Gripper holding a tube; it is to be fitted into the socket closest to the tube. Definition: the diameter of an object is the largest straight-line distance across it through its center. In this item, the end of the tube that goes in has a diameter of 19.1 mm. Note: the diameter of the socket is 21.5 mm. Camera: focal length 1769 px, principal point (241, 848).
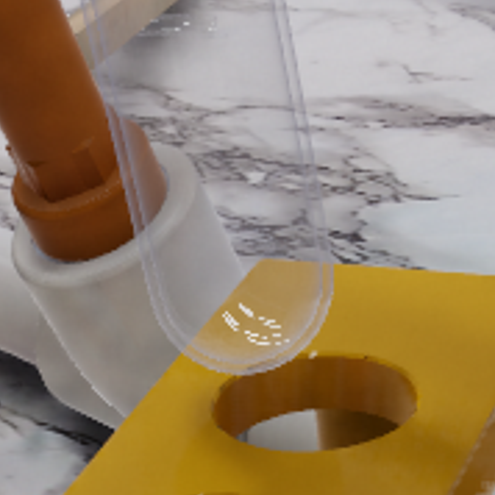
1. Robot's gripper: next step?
Tilt the tube's tail end 7° right and 11° to the near side, pivoting on its leading end. Shift the tube 5.7 mm right and 1.4 mm to the near side. Then guide it straight in.
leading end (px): (259, 369)
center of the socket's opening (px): (315, 399)
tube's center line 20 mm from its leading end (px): (219, 177)
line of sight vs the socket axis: 63°
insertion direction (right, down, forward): [0.08, 0.75, 0.66]
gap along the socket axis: 3.4 mm
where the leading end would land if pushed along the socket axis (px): (262, 398)
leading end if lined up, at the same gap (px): (313, 370)
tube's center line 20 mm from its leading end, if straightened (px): (244, 184)
